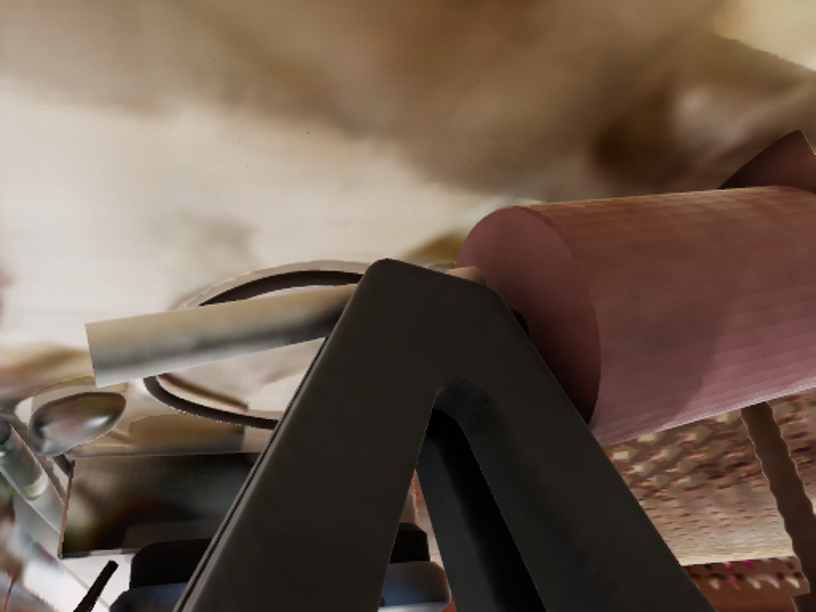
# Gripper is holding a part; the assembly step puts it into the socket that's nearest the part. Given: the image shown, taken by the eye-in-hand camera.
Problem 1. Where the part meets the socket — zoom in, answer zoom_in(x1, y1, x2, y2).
zoom_in(170, 120, 550, 500)
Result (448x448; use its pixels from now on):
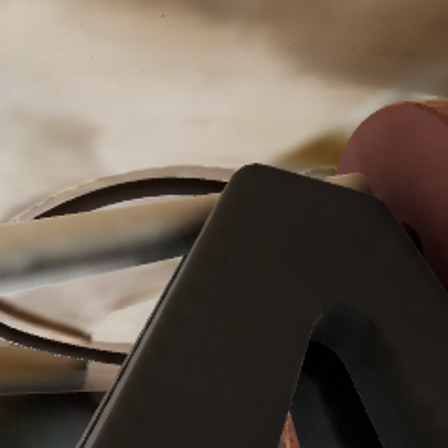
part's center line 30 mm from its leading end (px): (39, 253)
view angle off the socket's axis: 56°
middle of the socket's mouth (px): (404, 253)
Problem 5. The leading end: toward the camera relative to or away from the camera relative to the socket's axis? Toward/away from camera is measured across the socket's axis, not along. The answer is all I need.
away
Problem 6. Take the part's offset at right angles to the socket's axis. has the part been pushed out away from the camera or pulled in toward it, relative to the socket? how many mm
pushed out away from the camera, 2.8 mm
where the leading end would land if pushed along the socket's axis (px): (378, 191)
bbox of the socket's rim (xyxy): [387, 221, 424, 284]
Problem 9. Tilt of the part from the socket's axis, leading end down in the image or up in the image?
up
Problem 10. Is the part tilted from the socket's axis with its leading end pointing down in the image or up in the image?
up
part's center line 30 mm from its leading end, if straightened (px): (37, 237)
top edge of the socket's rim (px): (399, 221)
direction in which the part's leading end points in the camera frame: [0.89, -0.17, 0.43]
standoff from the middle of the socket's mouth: 2.1 mm
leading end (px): (360, 194)
